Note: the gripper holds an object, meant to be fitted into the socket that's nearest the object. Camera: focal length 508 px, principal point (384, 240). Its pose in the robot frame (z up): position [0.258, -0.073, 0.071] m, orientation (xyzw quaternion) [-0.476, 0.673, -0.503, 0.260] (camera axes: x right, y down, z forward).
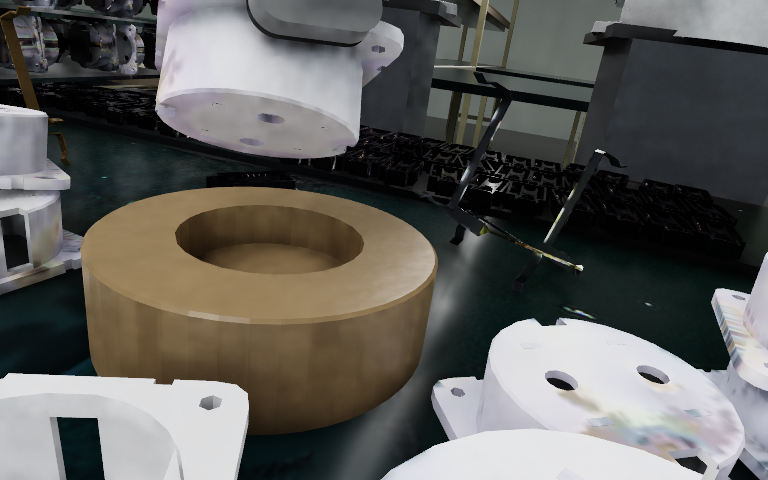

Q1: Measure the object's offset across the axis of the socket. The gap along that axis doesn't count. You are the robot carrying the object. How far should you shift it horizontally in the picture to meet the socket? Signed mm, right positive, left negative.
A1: +4 mm
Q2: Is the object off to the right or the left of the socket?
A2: It's off to the left.
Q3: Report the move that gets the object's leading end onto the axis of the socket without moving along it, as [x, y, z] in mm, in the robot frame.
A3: [0.4, -4.0, 0.0]
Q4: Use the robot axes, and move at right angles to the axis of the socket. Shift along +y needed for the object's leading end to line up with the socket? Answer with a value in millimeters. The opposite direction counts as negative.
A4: -4
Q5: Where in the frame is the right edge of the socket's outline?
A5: (363, 238)
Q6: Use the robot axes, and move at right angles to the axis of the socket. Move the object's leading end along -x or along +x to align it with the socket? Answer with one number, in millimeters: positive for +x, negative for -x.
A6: 0
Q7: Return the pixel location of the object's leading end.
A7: (260, 131)
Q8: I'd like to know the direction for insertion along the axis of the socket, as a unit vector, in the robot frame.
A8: [0.00, 0.00, -1.00]
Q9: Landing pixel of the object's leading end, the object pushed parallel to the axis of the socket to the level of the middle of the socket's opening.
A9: (256, 235)
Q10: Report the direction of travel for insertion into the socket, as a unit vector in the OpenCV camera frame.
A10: [-0.13, 0.92, 0.36]
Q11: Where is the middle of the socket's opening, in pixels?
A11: (273, 234)
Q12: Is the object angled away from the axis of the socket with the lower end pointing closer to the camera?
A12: yes
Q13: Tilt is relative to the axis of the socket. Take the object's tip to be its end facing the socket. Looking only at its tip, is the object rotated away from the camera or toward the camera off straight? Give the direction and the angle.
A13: Toward the camera, 27.4°
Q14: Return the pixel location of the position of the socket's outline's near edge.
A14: (273, 274)
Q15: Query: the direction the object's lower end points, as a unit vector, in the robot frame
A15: [-0.43, 0.17, -0.89]
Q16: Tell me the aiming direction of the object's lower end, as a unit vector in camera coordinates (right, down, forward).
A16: [-0.08, 0.99, -0.11]
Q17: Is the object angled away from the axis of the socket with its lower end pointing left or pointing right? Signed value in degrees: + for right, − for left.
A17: -3.5
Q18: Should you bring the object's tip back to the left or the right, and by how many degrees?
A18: The right, 3.5°
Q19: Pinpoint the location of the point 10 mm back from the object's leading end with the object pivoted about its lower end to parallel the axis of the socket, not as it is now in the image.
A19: (262, 82)
